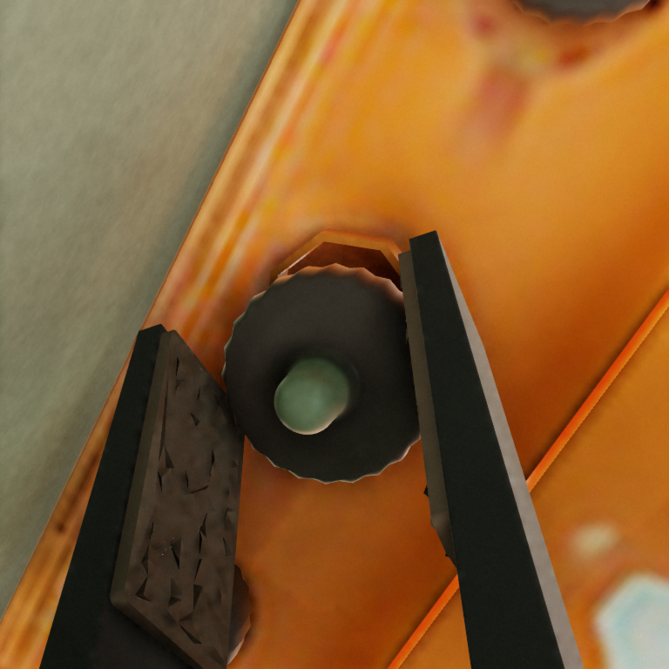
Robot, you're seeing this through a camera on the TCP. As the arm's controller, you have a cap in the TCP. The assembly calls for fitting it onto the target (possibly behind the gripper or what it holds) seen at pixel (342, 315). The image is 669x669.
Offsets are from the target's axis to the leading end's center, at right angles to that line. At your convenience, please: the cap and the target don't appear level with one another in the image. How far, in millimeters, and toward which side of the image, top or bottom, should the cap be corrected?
Toward the top, 7 mm
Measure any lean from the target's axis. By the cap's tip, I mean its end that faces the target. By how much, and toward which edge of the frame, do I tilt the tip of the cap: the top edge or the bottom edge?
3° toward the top edge
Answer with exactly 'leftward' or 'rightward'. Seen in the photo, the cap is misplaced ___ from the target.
rightward
